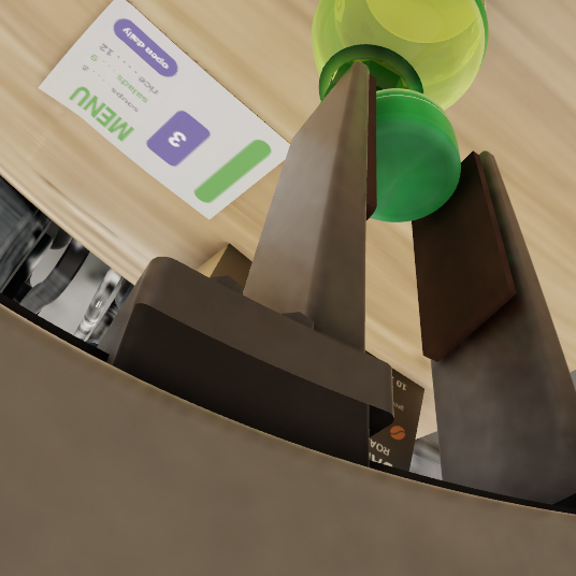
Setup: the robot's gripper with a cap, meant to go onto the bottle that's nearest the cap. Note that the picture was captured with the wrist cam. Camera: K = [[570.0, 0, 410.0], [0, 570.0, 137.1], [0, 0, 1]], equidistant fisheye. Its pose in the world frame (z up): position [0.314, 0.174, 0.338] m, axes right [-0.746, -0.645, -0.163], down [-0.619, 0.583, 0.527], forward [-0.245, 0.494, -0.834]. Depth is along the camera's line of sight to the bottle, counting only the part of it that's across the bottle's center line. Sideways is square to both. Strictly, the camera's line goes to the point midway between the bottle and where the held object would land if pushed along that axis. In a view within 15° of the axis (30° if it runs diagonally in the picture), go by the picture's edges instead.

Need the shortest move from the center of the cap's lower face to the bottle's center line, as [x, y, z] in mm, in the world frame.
[7.7, 11.2, 0.0]
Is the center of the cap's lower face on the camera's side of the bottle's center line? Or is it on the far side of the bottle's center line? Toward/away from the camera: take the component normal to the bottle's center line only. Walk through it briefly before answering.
Leading end at [394, 140], bottle at [359, 116]
Gap along the axis ≈ 15.8 mm
Pushed straight on, it lands at [405, 109]
Its miss has a component of 24.5 px towards the camera
Scale that way ≈ 3.09 px/mm
Offset = 24.5 / 3.09 = 7.9 mm
So: camera's side
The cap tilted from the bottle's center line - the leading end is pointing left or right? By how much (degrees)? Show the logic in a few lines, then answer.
Leading end at [394, 140]
10 mm back along its center line: [396, 163]
If it were straight, that would be at [387, 163]
The difference has a component of 8.9 px right
At about 4.28 px/mm, that's 8.9 / 4.28 = 2.1 mm
Its back end leans asin(2.1 / 10) = 12° that way, so its leading end points left
So: 12° left
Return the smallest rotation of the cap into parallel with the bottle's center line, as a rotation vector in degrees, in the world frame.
[-9, 10, 0]
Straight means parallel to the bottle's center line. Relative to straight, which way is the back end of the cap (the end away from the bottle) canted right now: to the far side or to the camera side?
Camera side
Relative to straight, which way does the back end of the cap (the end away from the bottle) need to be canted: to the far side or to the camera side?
Far side
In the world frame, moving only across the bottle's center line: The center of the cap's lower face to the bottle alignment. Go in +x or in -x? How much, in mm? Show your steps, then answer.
Move right ≈ -11.0 mm, along [-0.94, -0.34, 0.00]
Move away from the camera ≈ 7.9 mm, along [-0.34, 0.94, 0.00]
x: -11.0 × -0.94 + 7.9 × -0.34 = 7.7 mm
So: 7.7 mm +x
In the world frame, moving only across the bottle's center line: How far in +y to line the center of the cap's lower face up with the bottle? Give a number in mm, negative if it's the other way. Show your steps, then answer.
Move right ≈ -11.0 mm, along [-0.94, -0.34, 0.00]
Move away from the camera ≈ 7.9 mm, along [-0.34, 0.94, 0.00]
y: -11.0 × -0.34 + 7.9 × 0.94 = 11.2 mm
So: 11.2
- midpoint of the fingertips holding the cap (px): [394, 149]
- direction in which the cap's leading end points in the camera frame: [-0.06, -0.53, 0.85]
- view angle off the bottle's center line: 33°
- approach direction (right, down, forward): [0.16, -0.53, 0.83]
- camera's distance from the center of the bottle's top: 15.9 cm
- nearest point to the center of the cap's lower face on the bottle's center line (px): [344, 147]
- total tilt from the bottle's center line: 13°
